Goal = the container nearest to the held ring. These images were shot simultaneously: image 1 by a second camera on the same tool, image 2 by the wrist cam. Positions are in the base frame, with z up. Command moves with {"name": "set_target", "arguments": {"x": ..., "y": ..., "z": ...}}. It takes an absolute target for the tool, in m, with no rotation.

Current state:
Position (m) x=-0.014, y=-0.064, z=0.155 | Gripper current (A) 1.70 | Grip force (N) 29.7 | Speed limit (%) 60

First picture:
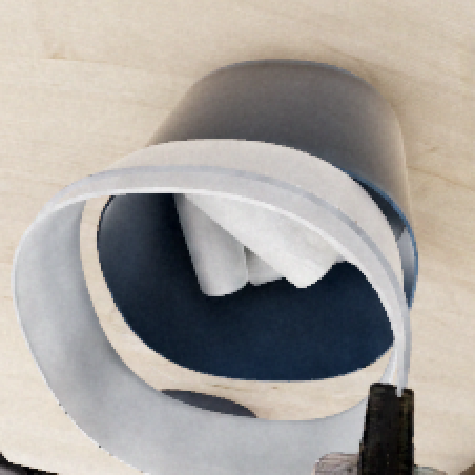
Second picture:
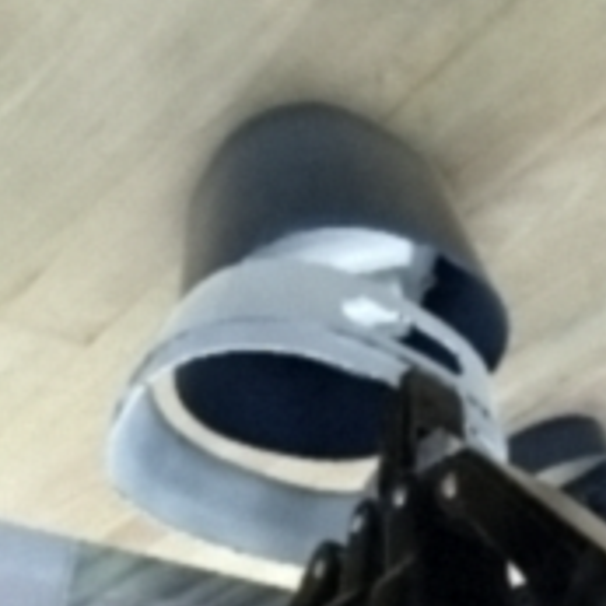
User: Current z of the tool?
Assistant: 0.155
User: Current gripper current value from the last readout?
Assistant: 1.70 A
